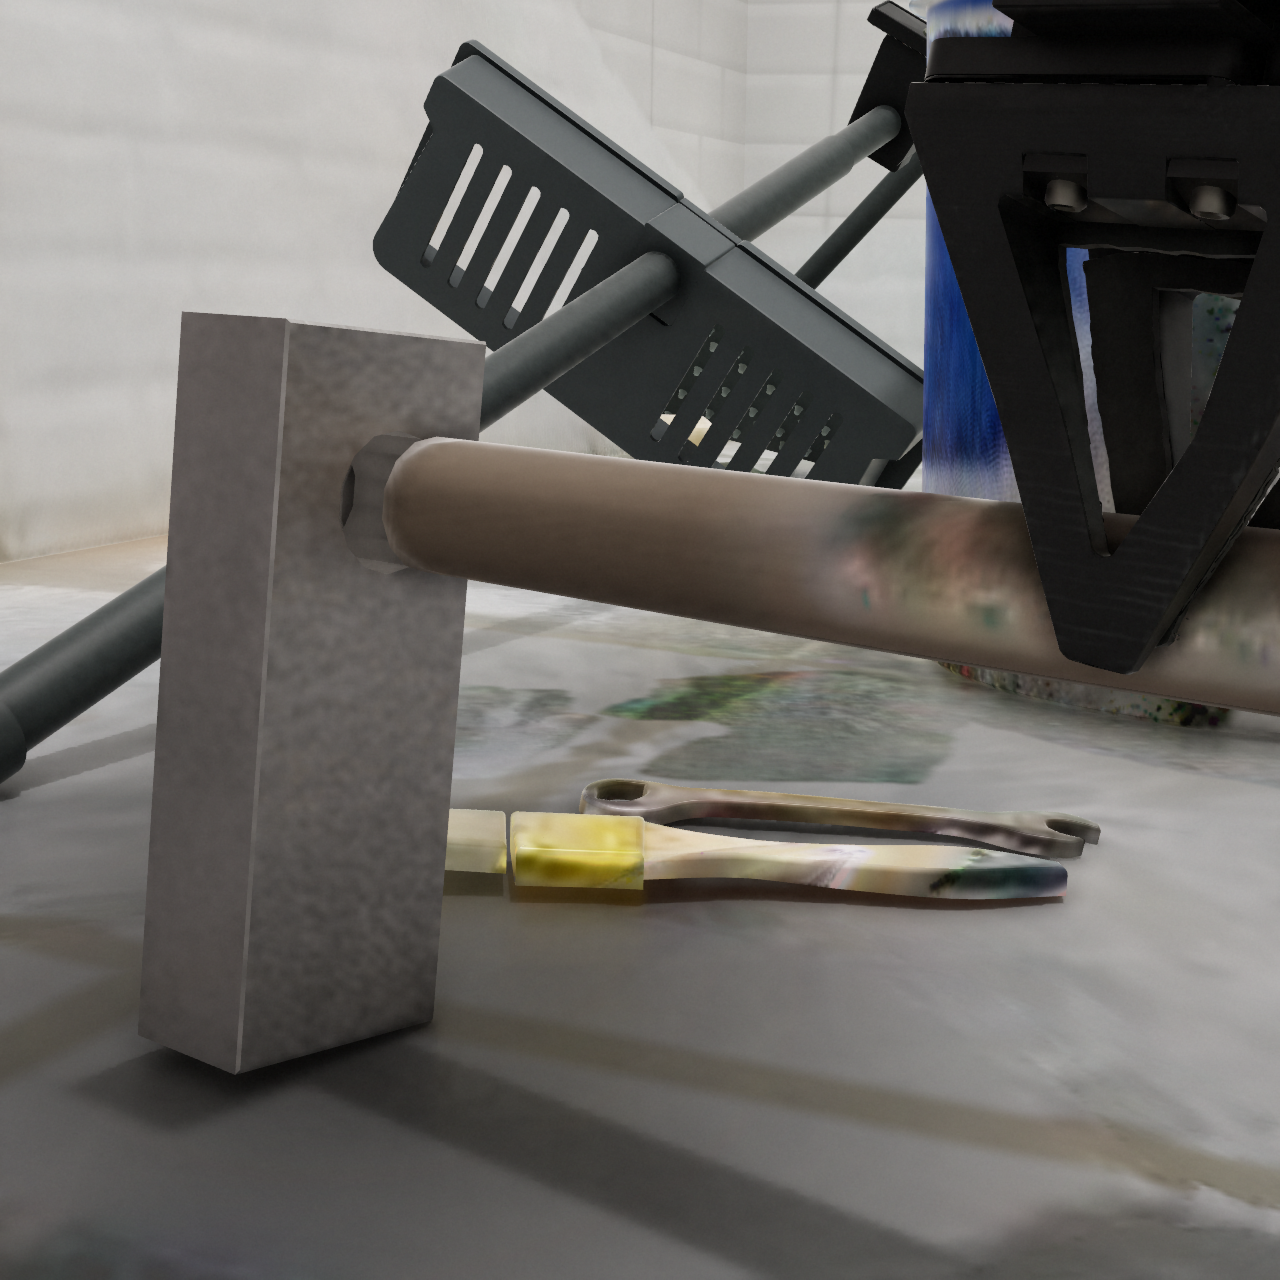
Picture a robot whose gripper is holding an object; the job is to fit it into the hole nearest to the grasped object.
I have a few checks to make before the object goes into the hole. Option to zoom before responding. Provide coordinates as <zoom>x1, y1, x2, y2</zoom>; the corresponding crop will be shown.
<zoom>250, 170, 900, 820</zoom>
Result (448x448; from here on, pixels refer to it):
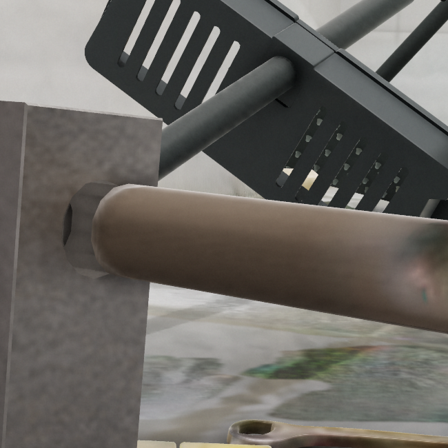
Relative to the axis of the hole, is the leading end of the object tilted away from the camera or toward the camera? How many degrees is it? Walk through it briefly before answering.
Leading end at (124, 230)
50 mm back along its center line: (266, 250)
If it were straight, that would be at (265, 250)
The difference has a component of 0.8 px away from the camera
At about 2.37 px/mm, that's 0.8 / 2.37 = 0.3 mm
Its rear end leans asin(0.3 / 50) = 0° that way
Answer: 0°
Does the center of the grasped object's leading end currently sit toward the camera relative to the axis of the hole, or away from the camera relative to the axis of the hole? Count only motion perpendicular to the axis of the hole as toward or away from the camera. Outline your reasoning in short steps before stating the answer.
Leading end at (124, 230), hole at (98, 229)
Gap along the axis ≈ 1.0 mm
Pushed straight in, it lands at (121, 230)
Its miss has a component of 22.7 px away from the camera
Scale that way ≈ 2.54 px/mm
Offset = 22.7 / 2.54 = 8.9 mm
Answer: Away
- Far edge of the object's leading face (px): (155, 234)
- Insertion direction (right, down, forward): [-0.79, -0.14, 0.60]
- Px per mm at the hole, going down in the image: 3.7
